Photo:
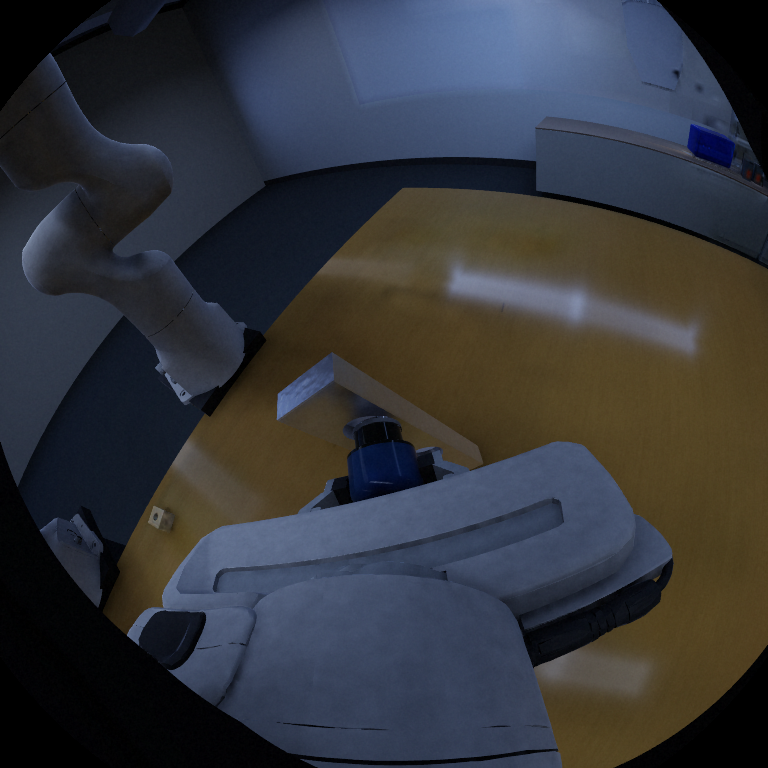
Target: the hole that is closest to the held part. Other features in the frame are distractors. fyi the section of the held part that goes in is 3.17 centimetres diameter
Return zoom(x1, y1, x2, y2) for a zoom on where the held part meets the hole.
zoom(280, 350, 450, 520)
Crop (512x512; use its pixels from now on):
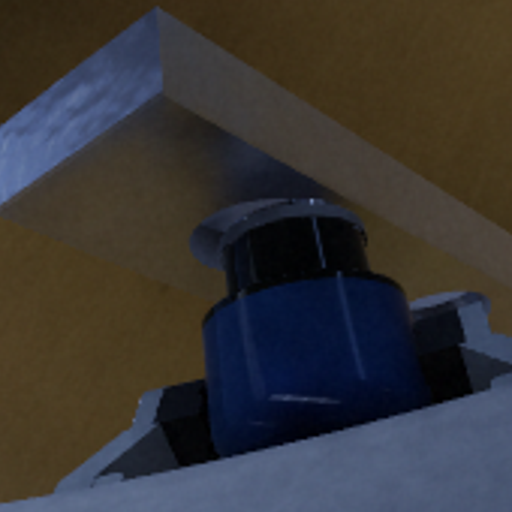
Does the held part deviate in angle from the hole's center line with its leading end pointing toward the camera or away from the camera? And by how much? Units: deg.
1° toward
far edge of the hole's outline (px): [266, 271]
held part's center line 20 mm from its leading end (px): [305, 318]
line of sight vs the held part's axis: 62°
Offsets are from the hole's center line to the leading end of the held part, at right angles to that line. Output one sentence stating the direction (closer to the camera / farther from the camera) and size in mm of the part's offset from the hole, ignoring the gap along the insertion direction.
The part is 10.7 mm closer to the camera.
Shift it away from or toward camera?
Away
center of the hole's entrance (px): [260, 238]
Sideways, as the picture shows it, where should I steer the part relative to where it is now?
Further left
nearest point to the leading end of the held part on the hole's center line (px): [264, 262]
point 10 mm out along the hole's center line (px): [266, 276]
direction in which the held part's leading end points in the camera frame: [-0.16, -0.80, 0.58]
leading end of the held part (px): [290, 233]
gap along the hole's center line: 6.2 mm
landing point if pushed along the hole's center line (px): [286, 209]
